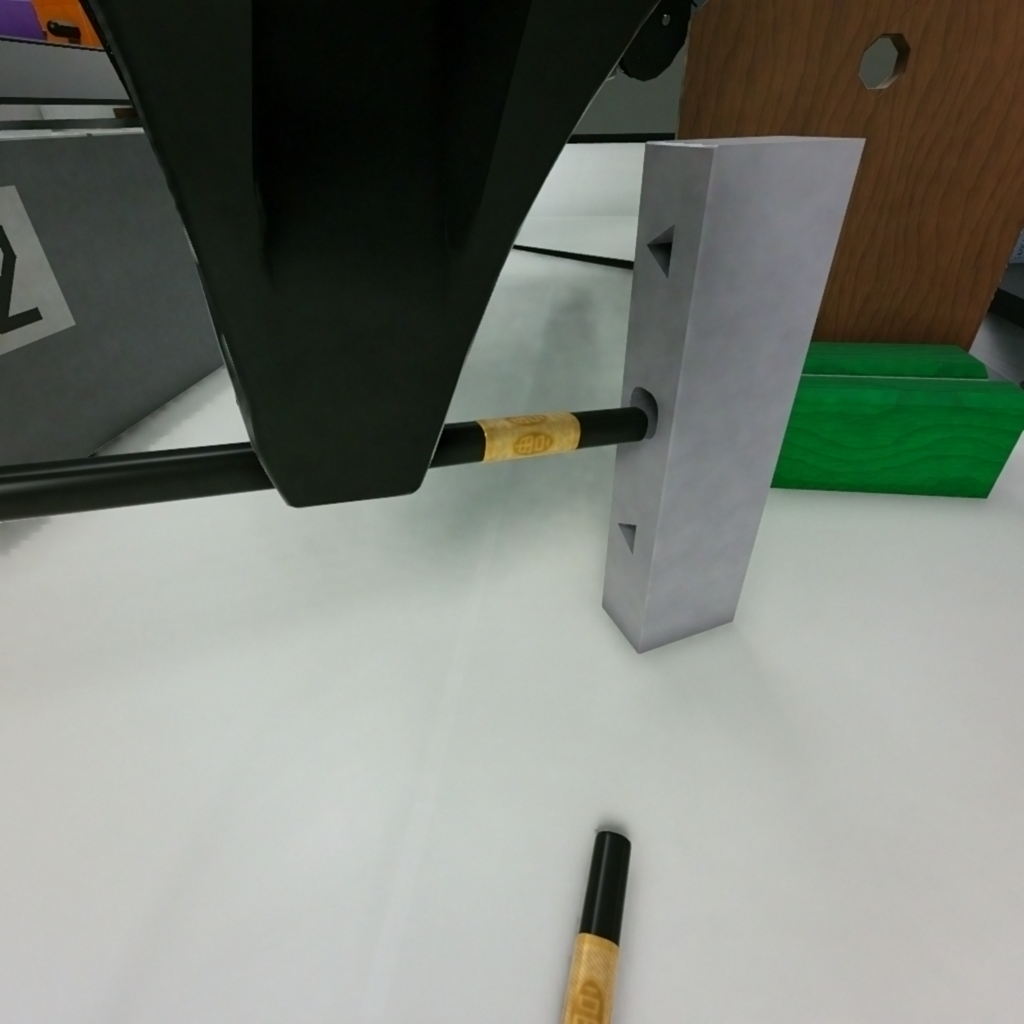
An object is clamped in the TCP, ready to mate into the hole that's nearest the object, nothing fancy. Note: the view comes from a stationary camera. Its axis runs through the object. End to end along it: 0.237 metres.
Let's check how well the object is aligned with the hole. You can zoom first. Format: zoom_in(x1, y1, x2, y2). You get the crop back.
zoom_in(450, 280, 660, 490)
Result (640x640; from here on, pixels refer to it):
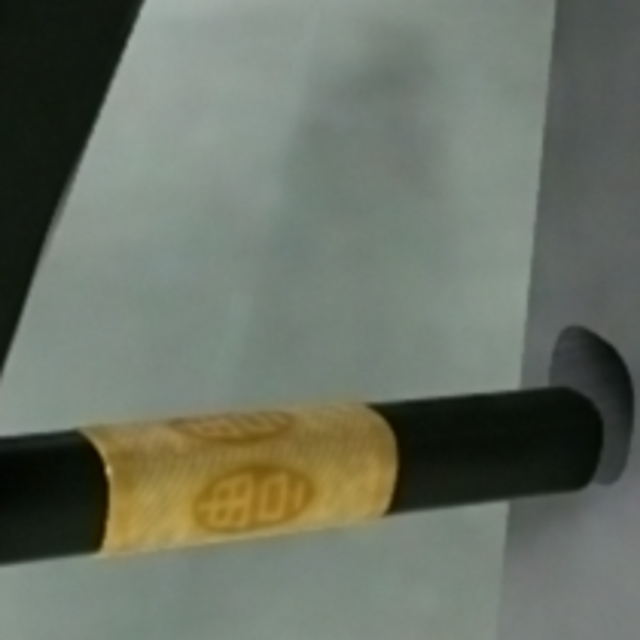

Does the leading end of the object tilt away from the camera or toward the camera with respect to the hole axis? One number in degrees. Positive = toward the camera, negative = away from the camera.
-9

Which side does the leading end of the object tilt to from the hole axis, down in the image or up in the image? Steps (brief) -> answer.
Leading end at [576, 438]
30 mm back along its center line: [186, 480]
If it were straight, that would be at [162, 525]
The difference has a component of 38.9 px up in the image
At about 16.48 px/mm, that's 38.9 / 16.48 = 2.4 mm
Its rear end leans asin(2.4 / 30) = 5° that way, so its leading end points down in the image
Answer: Down

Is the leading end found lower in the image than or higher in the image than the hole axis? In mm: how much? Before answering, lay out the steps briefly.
Leading end at [576, 438], hole at [589, 405]
Gap along the axis ≈ 1.7 mm
Pushed straight in, it lands at [597, 433]
Its miss has a component of 29.2 px down in the image
Scale that way ≈ 14.84 px/mm
Offset = 29.2 / 14.84 = 2.0 mm
Answer: Lower, 2.0 mm
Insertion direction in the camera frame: [0.93, -0.23, 0.30]
